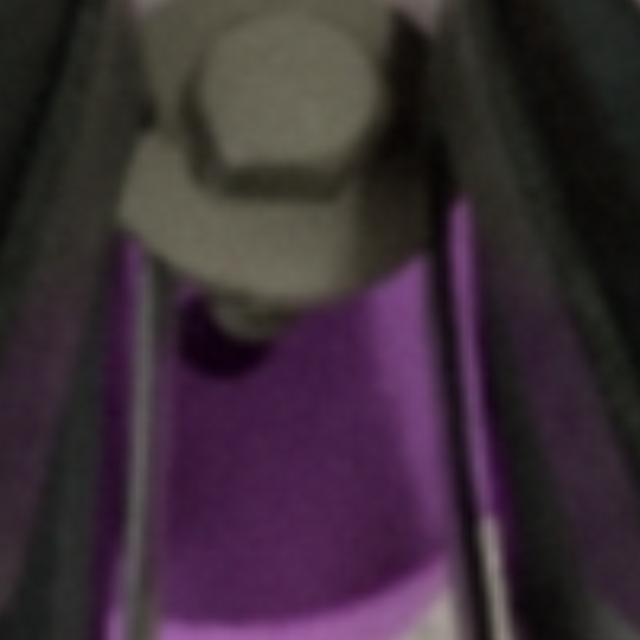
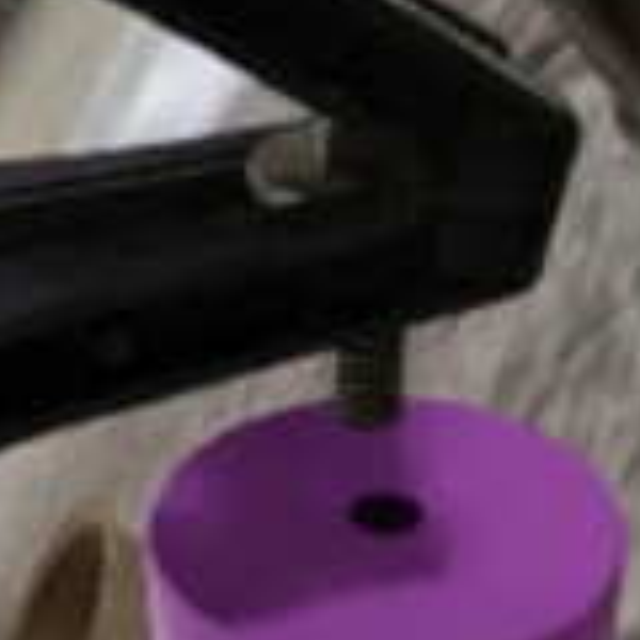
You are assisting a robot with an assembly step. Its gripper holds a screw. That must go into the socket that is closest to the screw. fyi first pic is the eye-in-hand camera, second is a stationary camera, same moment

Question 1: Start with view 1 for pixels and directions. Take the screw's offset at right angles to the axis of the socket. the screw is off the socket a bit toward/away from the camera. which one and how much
toward, 1.8 mm
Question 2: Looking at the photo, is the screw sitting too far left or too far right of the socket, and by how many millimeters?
Too far right, 1.6 mm
